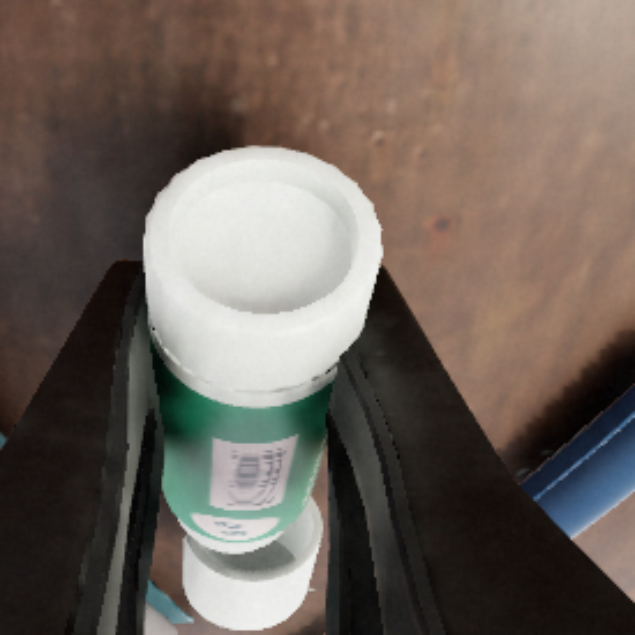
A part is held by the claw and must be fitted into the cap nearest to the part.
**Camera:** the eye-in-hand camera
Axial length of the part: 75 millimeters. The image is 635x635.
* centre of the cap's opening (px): (253, 523)
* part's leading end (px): (233, 507)
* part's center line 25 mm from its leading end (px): (240, 449)
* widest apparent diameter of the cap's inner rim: 119 px
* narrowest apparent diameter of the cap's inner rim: 94 px
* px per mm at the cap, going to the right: 7.1
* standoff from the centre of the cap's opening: 4.4 mm
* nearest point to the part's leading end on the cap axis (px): (255, 510)
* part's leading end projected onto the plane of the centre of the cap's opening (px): (232, 521)
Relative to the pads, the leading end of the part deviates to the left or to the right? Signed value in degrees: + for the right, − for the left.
-1
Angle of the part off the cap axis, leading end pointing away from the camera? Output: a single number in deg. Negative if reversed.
12
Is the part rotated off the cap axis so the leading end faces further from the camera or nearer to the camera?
further
